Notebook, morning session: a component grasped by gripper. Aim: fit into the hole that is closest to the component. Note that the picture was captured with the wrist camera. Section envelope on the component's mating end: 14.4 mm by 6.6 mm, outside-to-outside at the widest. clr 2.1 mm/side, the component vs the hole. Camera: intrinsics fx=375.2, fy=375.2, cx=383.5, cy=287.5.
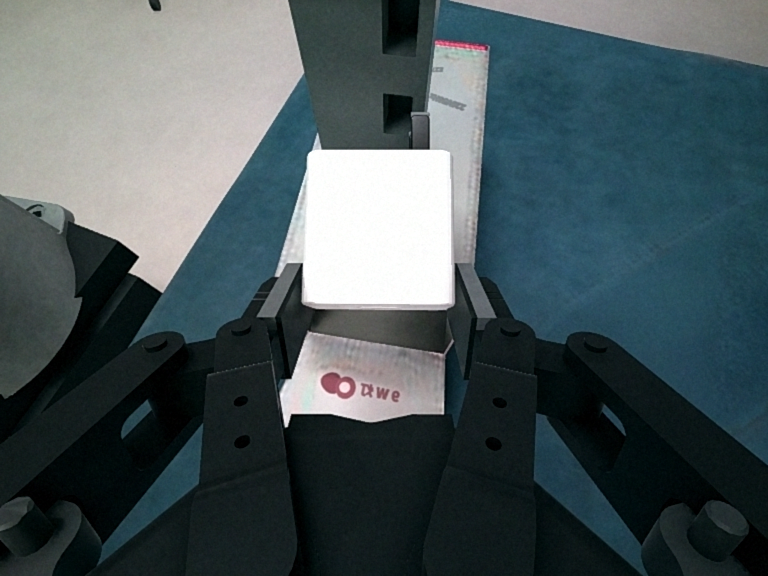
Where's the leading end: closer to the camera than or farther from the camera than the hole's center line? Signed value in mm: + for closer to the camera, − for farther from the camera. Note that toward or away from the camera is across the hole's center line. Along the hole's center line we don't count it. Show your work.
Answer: Leading end at (418, 122), hole at (397, 116)
Gap along the axis ≈ 3.3 mm
Pushed straight in, it lands at (420, 116)
Its miss has a component of 4.6 px closer to the camera
Scale that way ≈ 2.14 px/mm
Offset = 4.6 / 2.14 = 2.1 mm
So: 2.1
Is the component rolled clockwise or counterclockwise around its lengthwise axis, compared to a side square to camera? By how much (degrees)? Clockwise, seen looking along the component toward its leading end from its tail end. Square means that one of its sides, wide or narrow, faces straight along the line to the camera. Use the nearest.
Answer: 4 degrees clockwise
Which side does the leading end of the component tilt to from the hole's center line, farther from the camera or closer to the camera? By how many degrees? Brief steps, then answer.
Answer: If it were straight, the component would be seen about 43° from end-on
It's seen about 59° from end-on
Its tail end leans 59 - 43 = 16° farther from the camera, so its leading end points closer to the camera
So: 16 degrees closer
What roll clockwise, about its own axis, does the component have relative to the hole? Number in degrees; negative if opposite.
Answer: 1
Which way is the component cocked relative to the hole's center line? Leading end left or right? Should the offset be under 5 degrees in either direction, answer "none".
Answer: left
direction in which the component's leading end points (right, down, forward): [0.01, -0.99, 0.12]
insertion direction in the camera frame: [0.17, -0.91, 0.38]
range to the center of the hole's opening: 15.7 cm
